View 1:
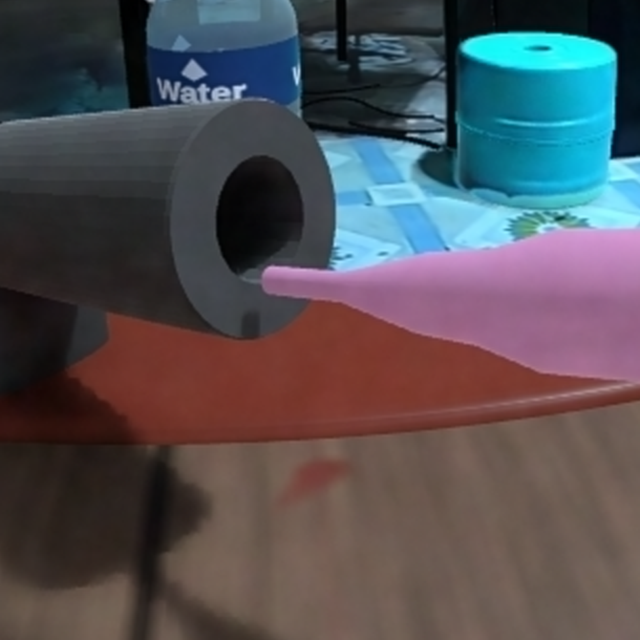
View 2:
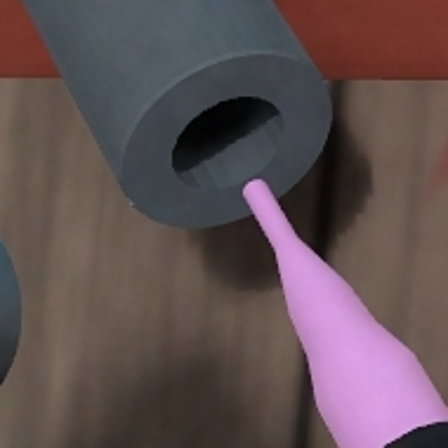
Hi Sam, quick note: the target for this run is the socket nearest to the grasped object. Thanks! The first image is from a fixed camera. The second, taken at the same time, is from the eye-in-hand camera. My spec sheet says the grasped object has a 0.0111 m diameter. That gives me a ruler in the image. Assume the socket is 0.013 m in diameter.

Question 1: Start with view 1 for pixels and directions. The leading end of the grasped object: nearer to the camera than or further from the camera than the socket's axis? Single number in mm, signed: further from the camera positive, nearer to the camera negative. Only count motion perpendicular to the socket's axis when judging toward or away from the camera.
-0.4
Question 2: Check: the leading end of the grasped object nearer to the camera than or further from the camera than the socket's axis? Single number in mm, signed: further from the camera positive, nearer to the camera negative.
-0.4
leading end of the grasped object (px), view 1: [270, 280]
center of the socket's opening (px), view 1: [262, 219]
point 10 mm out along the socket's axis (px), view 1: [340, 222]
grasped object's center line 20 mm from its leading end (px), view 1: [446, 294]
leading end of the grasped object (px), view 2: [254, 189]
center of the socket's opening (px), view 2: [228, 144]
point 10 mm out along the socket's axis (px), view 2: [265, 205]
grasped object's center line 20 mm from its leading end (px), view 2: [327, 315]
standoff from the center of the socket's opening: 2.3 mm
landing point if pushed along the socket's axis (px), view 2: [246, 175]
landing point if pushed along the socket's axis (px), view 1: [254, 278]
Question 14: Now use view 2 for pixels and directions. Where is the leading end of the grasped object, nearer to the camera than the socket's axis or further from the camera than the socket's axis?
further
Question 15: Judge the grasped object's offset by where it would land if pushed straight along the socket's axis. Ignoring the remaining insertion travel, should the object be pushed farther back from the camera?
No.
